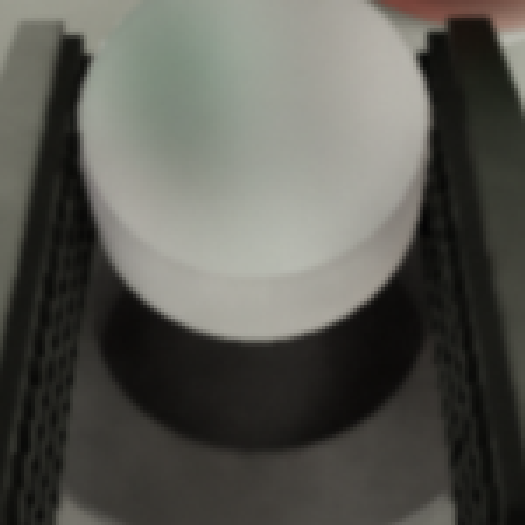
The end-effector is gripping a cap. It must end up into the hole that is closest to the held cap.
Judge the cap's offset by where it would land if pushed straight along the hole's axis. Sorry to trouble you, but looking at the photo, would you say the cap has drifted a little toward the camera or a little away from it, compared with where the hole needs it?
away

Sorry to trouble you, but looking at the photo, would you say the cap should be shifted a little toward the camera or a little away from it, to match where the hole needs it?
toward

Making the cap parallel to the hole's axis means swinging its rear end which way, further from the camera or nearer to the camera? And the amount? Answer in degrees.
12° further

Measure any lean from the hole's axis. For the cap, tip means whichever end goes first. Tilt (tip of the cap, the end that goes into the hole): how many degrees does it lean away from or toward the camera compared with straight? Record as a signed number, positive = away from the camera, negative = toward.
12°

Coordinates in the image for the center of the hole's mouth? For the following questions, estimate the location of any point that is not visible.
(261, 298)

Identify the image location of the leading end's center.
(256, 190)

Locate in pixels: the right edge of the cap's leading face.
(418, 183)

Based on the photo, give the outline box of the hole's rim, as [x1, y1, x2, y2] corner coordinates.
[92, 160, 429, 450]

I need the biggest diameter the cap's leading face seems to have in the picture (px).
323

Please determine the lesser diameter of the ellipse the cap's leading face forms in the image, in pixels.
297

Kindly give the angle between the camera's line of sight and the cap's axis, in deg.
23

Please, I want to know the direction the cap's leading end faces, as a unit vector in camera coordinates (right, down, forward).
[0.00, 0.42, 0.91]

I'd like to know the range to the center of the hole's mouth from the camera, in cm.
21.5 cm

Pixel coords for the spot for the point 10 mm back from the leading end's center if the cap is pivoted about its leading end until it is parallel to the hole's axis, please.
(254, 132)

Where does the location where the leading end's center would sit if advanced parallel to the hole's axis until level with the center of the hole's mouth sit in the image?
(260, 283)
